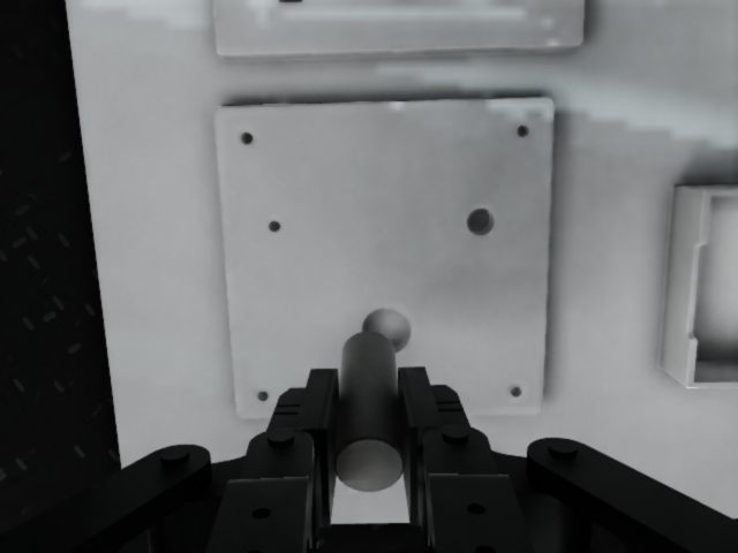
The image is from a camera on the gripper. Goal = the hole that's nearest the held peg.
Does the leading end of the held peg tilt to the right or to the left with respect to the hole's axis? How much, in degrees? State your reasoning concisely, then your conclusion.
Leading end at (368, 353)
30 mm back along its center line: (368, 414)
If it were straight, that would be at (366, 393)
The difference has a component of 2.2 px to the right
At about 3.91 px/mm, that's 2.2 / 3.91 = 0.6 mm
Its tail end leans asin(0.6 / 30) = 1° that way, so its leading end points to the left
Answer: 1 degree left
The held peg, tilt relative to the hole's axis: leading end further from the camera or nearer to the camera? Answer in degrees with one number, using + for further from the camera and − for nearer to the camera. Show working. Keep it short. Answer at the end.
Leading end at (368, 353)
30 mm back along its center line: (368, 414)
If it were straight, that would be at (366, 393)
The difference has a component of 22.0 px further from the camera
At about 3.65 px/mm, that's 22.0 / 3.65 = 6.0 mm
Its tail end leans asin(6.0 / 30) = 12° that way, so its leading end points nearer to the camera
Answer: -12
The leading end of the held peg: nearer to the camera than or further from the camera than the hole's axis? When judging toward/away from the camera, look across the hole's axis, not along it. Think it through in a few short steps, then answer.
Leading end at (368, 353), hole at (386, 331)
Gap along the axis ≈ 29.2 mm
Pushed straight in, it lands at (369, 326)
Its miss has a component of 5.3 px nearer to the camera
Scale that way ≈ 2.75 px/mm
Offset = 5.3 / 2.75 = 1.9 mm
Answer: nearer
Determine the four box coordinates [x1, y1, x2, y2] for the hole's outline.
[362, 307, 411, 354]
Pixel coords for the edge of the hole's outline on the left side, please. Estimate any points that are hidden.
(361, 331)
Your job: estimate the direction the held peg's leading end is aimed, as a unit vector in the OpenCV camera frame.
[0.00, -0.40, 0.92]
